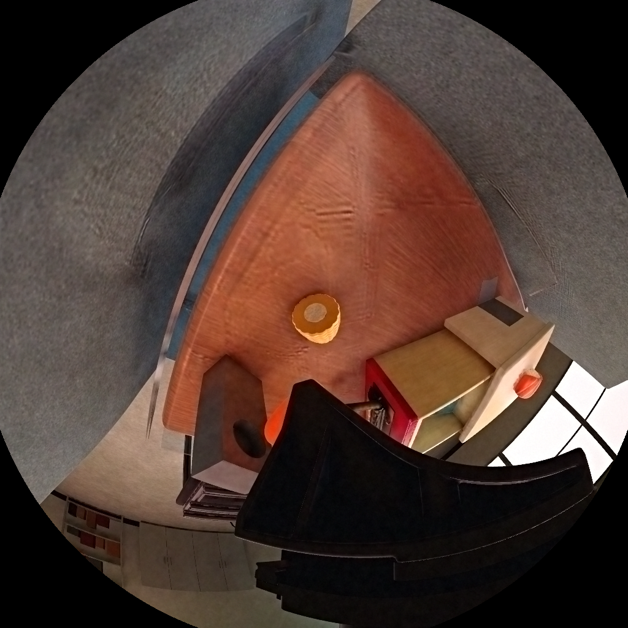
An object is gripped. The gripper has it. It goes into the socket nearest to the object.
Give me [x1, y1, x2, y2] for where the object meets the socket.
[200, 410, 300, 510]
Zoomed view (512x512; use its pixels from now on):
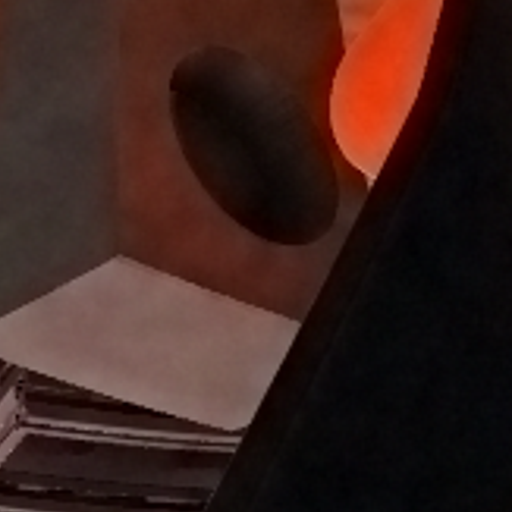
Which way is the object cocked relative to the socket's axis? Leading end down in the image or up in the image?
up
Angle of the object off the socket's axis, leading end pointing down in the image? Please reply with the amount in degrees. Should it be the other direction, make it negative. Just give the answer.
-3.5
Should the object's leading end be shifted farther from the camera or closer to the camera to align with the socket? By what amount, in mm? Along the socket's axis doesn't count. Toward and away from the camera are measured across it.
0.4 mm farther
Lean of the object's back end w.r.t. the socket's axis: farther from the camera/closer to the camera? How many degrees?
0.0°
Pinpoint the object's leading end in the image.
(348, 142)
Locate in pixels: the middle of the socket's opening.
(256, 143)
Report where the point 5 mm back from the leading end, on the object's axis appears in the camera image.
(380, 126)
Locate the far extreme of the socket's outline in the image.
(309, 114)
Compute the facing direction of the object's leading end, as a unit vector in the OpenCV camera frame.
[-0.81, 0.58, 0.09]
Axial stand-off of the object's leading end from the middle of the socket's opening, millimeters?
11.7 mm
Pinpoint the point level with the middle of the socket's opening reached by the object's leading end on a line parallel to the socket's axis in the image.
(281, 182)
